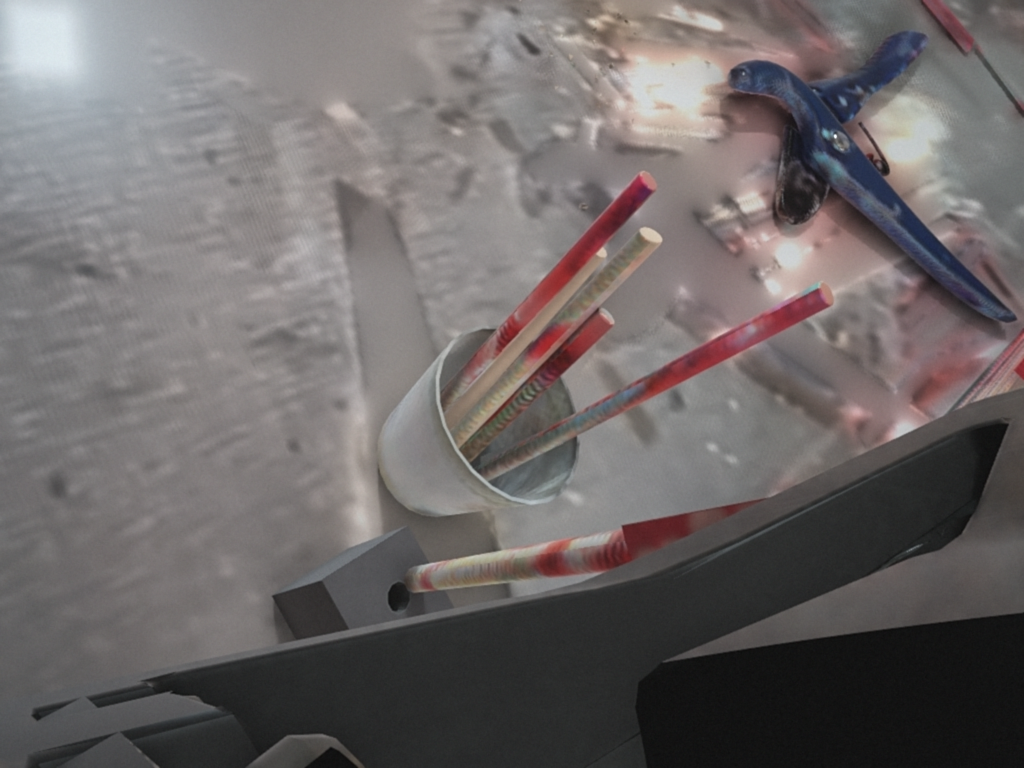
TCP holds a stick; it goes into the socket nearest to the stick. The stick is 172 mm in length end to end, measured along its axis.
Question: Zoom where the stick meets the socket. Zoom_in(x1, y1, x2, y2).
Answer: zoom_in(360, 530, 490, 660)
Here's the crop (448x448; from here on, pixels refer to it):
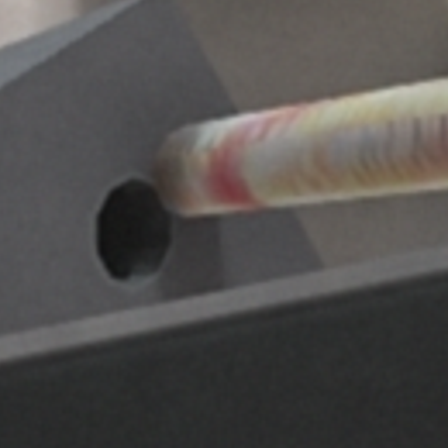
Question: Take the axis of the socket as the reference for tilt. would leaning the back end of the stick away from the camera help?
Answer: yes
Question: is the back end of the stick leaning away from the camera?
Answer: no
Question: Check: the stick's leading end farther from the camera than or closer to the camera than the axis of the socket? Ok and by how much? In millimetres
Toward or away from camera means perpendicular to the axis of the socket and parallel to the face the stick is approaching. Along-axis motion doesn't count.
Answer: 3.8 mm farther
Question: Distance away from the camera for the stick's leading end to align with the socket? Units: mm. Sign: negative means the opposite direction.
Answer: -3.8
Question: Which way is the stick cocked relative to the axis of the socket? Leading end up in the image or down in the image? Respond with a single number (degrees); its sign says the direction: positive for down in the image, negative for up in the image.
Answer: -2
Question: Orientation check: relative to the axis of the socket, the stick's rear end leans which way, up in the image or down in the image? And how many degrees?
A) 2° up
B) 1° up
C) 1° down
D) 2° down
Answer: D
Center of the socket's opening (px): [133, 231]
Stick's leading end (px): [182, 171]
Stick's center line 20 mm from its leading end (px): [302, 154]
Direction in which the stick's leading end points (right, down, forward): [-0.46, 0.26, 0.85]
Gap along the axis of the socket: 0.7 mm
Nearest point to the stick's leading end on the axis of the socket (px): [137, 230]
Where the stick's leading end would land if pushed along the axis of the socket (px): [178, 172]
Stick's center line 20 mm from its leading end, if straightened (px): [313, 140]
